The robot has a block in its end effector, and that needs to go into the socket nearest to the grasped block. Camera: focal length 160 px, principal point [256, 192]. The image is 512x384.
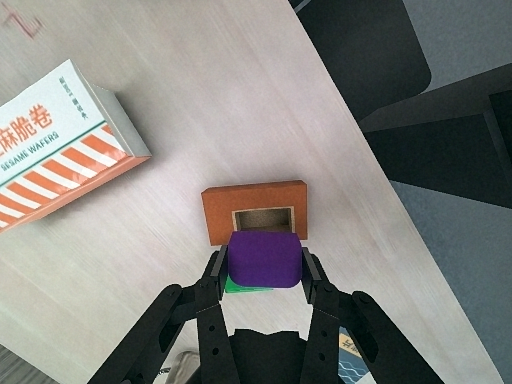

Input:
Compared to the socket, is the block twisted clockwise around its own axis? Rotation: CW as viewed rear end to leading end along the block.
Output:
yes
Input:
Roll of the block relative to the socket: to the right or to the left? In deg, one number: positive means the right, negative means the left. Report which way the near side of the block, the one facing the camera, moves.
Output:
6
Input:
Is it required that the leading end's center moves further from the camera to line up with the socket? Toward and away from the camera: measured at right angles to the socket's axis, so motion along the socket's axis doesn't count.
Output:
no
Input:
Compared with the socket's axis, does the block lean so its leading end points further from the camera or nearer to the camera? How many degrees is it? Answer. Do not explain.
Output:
4° nearer
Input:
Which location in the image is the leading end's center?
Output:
[264, 244]
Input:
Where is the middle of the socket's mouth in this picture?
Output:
[263, 222]
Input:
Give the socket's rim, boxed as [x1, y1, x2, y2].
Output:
[234, 207, 292, 237]
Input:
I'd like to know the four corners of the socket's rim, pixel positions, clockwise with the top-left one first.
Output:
[234, 211], [291, 207], [292, 233], [238, 237]
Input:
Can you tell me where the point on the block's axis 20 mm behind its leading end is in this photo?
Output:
[264, 259]
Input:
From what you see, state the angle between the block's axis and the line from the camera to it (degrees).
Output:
37
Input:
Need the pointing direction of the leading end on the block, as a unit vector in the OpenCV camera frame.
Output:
[0.03, -0.32, 0.95]
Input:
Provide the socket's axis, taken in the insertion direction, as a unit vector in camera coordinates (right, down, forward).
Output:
[0.03, -0.26, 0.97]
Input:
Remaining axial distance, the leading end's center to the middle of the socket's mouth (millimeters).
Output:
Can't tell exactly at this size: about 22 to 42 mm. A closer look would settle it.
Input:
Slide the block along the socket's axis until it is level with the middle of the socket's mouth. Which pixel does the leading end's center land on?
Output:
[263, 229]
